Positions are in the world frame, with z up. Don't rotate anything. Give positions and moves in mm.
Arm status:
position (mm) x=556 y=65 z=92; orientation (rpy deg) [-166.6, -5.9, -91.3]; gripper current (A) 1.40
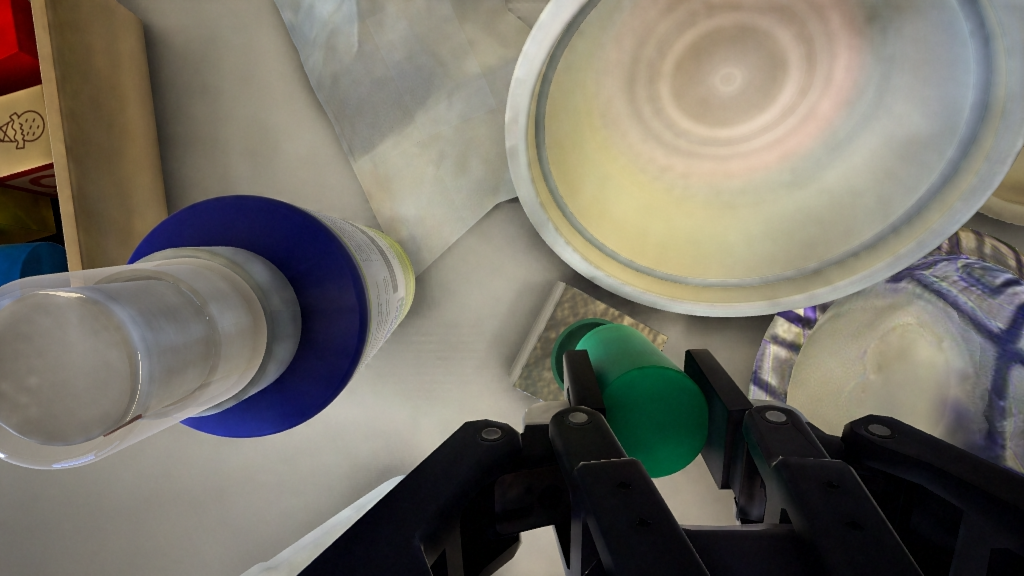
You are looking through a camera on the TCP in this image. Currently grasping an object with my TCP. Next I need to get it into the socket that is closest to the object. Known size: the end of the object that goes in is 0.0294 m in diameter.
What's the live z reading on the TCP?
92 mm
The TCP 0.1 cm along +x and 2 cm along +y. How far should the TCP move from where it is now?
x=1 y=20 z=0
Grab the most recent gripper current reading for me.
1.40 A
